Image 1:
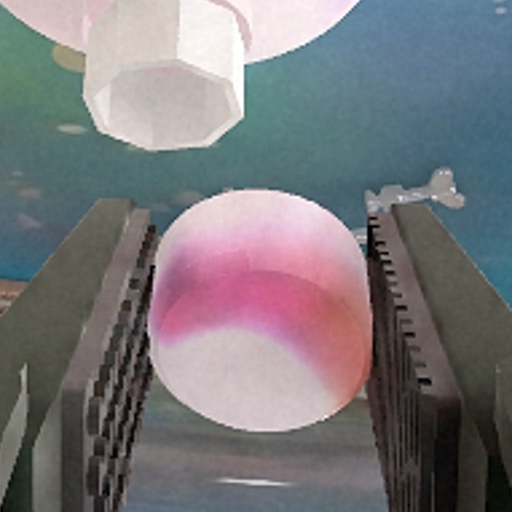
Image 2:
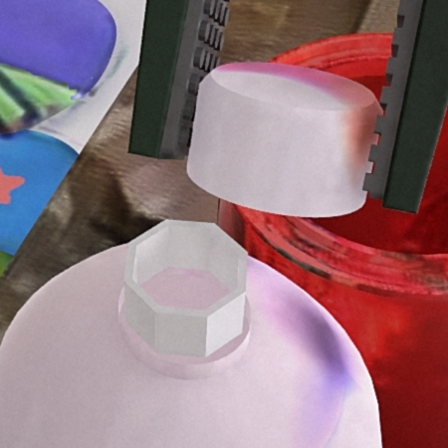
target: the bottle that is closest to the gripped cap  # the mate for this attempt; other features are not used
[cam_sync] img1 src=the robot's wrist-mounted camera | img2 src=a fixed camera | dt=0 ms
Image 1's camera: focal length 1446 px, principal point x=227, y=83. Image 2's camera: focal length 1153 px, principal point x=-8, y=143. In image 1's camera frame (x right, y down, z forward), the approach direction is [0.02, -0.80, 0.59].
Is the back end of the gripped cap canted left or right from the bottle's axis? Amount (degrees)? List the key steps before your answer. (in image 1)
Leading end at x=260, y=278
10 mm back along its center line: x=260, y=324
If it were straight, that would be at x=260, y=349
The difference has a component of 1.8 px left
At about 8.11 px/mm, that's 1.8 / 8.11 = 0.2 mm
Its back end leans asin(0.2 / 10) = 1° that way, so its leading end points right
Final answer: left, 1 degree

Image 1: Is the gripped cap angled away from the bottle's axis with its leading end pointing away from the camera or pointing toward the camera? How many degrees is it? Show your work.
If it were straight, the gripped cap would be seen about 61° from end-on
It's seen about 34° from end-on
Its back end leans 61 - 34 = 27° toward the camera, so its leading end points away from the camera
Final answer: away, 27 degrees

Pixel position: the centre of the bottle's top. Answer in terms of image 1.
x=163, y=106

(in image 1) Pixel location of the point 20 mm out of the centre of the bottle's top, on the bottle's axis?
x=156, y=231

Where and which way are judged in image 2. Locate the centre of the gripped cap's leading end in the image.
x=274, y=181

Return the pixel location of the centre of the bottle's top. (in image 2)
x=185, y=266

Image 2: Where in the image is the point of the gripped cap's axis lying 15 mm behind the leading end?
x=289, y=90

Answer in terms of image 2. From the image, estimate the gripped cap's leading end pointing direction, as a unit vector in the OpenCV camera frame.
[-0.07, 0.94, 0.34]

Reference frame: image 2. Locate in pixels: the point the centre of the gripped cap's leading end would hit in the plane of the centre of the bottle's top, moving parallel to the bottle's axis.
x=263, y=286

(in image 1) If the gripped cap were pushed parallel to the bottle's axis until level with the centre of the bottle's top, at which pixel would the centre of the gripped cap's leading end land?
x=261, y=109

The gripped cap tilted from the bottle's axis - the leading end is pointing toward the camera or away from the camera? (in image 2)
toward

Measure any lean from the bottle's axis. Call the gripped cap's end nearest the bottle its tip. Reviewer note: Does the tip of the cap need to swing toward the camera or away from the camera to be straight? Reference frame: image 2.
The tip needs to swing 27° away from the camera.
